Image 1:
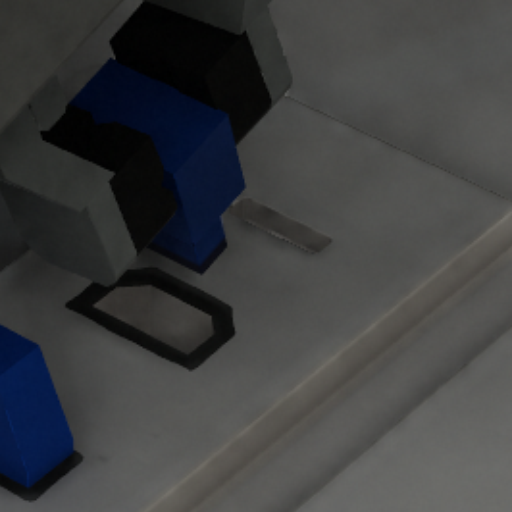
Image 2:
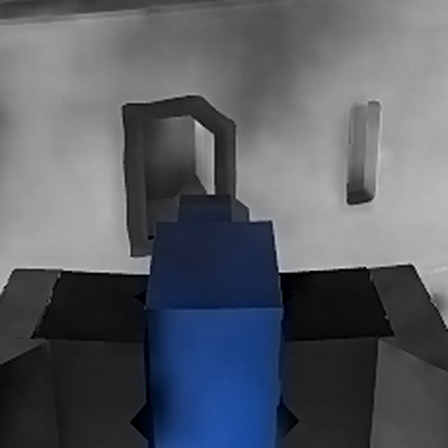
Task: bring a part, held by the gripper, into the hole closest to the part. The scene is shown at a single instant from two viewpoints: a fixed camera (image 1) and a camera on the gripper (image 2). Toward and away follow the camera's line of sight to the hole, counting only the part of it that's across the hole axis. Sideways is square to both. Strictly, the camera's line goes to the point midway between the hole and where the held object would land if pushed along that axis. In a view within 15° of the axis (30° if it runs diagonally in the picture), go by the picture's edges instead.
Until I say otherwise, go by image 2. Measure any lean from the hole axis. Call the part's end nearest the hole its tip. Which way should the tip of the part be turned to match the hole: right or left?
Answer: Left

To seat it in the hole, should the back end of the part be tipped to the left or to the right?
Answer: right

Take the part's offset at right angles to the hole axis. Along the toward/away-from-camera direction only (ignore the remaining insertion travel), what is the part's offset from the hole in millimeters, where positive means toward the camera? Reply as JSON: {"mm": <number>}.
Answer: {"mm": -2.3}
